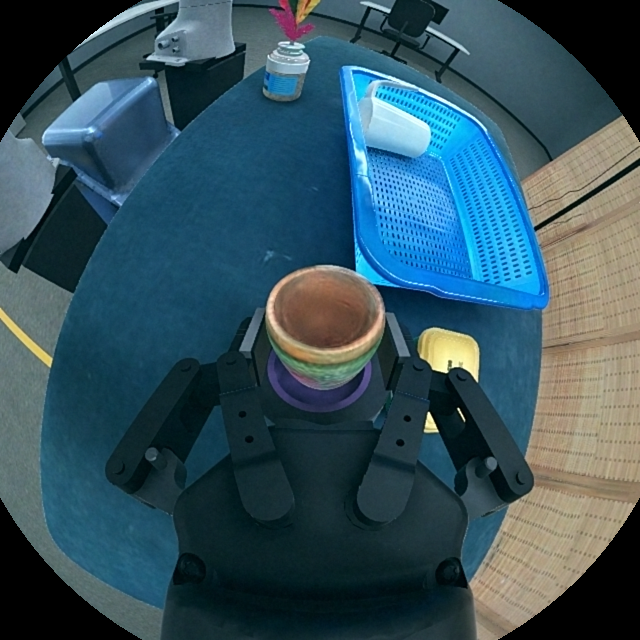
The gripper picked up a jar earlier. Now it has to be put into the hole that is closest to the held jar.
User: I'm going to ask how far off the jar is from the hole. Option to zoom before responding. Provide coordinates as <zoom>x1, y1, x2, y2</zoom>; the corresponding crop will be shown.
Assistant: <zoom>230, 270, 440, 480</zoom>
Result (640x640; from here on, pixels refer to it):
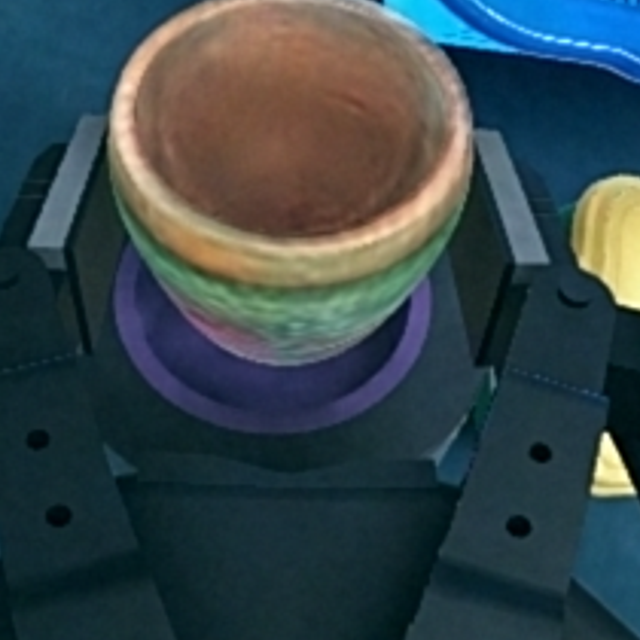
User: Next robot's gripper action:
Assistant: Swing the jar's tail end 5 deg to the far side, pivoting on its leading end. Move the jar 0.24 cm left. Then guide it straight in.
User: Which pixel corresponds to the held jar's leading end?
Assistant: x=285, y=268
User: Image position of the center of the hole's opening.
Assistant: x=273, y=285
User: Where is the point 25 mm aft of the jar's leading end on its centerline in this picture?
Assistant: x=288, y=200
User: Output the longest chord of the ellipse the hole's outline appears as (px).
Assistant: 276
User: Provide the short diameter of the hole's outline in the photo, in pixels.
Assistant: 231
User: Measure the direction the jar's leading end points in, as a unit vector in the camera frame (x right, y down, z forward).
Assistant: [-0.01, 0.62, 0.78]
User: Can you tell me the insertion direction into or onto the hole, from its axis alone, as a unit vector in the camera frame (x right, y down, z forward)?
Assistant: [-0.02, 0.68, 0.73]
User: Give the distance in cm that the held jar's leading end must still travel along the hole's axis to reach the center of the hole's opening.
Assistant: 0.72 cm
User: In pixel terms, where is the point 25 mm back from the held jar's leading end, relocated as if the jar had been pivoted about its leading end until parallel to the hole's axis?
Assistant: x=290, y=191
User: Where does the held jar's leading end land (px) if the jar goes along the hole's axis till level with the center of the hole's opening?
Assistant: x=284, y=287
